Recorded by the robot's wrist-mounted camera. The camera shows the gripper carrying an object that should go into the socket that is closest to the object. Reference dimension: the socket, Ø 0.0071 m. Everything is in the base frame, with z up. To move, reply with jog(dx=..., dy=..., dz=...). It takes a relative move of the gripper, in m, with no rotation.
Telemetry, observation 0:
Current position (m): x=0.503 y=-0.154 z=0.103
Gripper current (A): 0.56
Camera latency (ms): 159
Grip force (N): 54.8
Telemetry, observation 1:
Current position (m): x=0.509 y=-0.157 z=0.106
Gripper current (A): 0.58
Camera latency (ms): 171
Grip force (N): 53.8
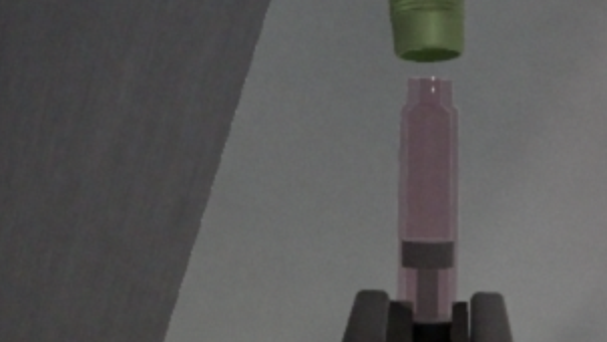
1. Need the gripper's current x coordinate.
0.509

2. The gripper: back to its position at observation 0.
jog(dx=-0.006, dy=0.003, dz=-0.003)

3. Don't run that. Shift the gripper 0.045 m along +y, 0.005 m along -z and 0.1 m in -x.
jog(dx=-0.100, dy=0.045, dz=-0.005)

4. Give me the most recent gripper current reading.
0.58 A
